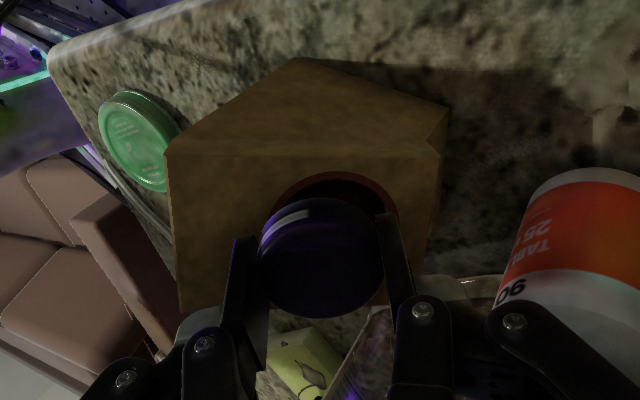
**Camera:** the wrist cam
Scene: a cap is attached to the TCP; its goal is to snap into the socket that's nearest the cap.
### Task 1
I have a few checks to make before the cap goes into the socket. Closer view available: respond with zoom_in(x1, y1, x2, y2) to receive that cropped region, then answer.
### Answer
zoom_in(180, 100, 480, 400)
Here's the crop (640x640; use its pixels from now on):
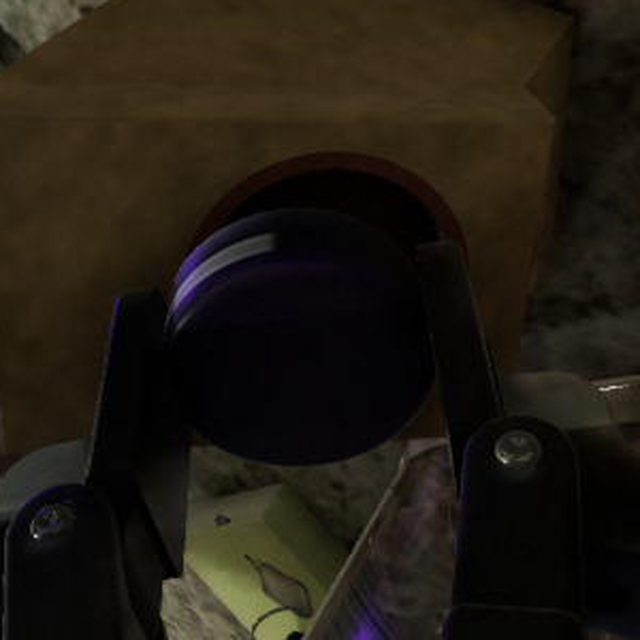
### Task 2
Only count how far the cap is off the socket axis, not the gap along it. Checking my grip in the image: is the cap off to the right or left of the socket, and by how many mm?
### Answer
Left, 5.7 mm
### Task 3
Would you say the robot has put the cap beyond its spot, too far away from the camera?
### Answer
No
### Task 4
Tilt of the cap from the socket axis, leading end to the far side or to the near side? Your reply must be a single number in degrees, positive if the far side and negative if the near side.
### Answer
-8
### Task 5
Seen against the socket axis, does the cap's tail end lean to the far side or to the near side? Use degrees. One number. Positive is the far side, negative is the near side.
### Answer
8
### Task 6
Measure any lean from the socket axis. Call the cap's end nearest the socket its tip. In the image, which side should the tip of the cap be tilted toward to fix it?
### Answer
Left
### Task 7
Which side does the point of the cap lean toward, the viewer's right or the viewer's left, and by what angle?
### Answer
The viewer's right, 6°
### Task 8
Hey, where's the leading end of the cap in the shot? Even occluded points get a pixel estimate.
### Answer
(297, 312)
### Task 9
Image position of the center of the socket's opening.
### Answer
(327, 286)
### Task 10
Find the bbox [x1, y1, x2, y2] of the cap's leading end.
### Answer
[169, 207, 424, 403]
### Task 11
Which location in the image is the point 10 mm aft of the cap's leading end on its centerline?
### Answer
(299, 356)
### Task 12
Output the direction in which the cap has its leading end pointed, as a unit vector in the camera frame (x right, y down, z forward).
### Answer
[-0.03, -0.56, 0.83]
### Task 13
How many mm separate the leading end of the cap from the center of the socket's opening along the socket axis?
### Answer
9.4 mm
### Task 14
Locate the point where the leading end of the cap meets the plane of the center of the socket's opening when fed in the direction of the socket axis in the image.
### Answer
(291, 283)
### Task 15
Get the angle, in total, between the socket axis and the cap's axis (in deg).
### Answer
10°
